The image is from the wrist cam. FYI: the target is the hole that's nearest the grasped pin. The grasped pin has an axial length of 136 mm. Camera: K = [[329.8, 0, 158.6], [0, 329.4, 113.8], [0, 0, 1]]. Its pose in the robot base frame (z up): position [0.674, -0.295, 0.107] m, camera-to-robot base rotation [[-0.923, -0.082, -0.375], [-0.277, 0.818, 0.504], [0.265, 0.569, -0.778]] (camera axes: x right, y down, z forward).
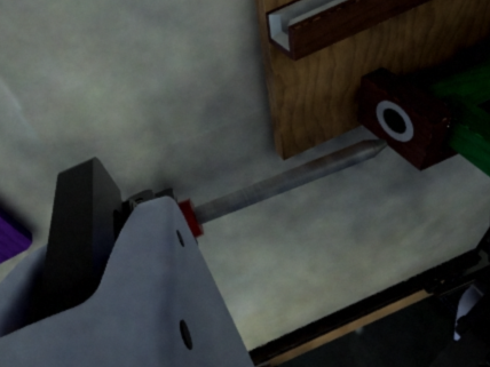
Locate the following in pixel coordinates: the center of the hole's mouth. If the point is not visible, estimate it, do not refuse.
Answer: (394, 120)
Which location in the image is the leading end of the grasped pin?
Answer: (385, 142)
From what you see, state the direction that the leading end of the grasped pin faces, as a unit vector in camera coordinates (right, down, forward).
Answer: [0.91, -0.40, -0.12]
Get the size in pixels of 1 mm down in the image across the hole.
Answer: 2.3
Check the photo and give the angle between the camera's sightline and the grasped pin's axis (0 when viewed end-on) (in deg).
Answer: 67
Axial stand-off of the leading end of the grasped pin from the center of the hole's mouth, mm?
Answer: 8 mm
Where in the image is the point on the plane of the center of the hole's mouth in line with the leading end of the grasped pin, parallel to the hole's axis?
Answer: (400, 135)
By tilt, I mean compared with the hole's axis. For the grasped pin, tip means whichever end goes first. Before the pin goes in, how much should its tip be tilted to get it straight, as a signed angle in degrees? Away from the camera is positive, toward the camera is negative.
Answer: +6°
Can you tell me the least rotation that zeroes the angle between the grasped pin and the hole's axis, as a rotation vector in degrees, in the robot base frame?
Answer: [3, -4, -4]
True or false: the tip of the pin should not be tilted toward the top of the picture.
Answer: False
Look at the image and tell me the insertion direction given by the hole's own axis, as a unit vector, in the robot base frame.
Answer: [-0.81, -0.59, 0.01]
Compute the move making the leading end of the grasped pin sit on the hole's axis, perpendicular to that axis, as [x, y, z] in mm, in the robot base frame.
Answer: [3.6, -5.0, -4.5]
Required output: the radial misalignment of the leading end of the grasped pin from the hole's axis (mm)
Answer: 8
